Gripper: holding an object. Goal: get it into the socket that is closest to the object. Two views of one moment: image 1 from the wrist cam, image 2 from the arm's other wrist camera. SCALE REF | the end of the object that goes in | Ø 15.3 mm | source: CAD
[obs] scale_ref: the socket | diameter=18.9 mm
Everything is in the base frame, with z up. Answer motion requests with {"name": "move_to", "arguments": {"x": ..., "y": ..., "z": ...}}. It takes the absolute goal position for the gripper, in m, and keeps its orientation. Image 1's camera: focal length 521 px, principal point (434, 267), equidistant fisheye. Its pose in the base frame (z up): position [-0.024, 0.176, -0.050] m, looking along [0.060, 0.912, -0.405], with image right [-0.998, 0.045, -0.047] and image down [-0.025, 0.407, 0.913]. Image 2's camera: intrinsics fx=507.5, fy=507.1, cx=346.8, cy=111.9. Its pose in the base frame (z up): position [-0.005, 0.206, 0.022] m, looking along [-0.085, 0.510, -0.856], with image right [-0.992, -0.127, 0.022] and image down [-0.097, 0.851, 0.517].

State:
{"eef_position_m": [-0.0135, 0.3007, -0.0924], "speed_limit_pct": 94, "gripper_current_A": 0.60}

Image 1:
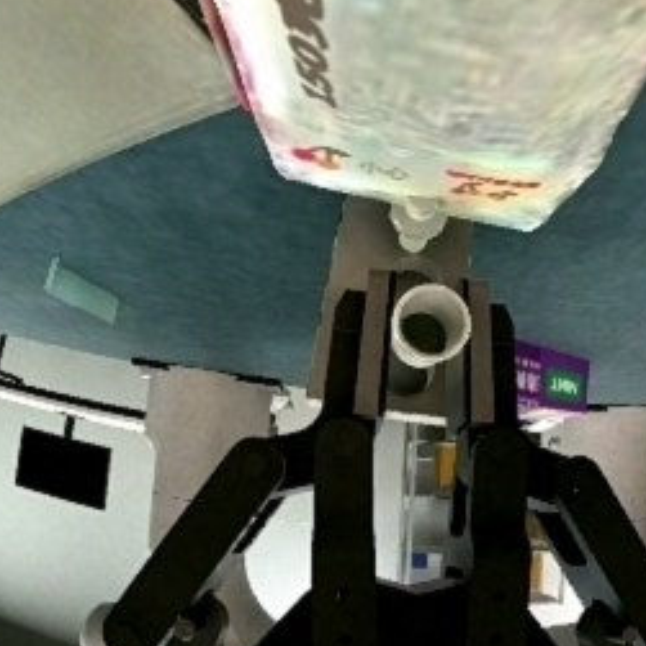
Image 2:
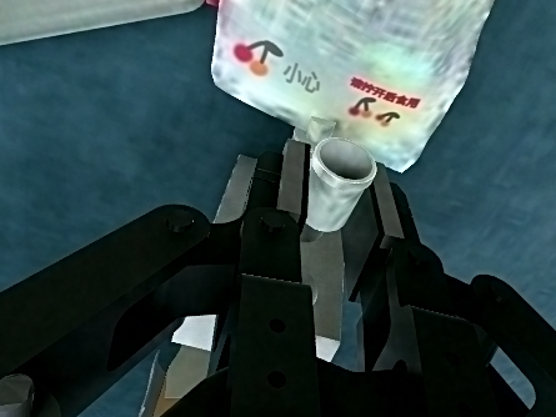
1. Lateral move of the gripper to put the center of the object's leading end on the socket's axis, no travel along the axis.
{"name": "move_to", "arguments": {"x": -0.0134, "y": 0.3007, "z": -0.0924}}

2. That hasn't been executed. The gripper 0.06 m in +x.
{"name": "move_to", "arguments": {"x": 0.0465, "y": 0.3007, "z": -0.0924}}

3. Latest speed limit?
94%
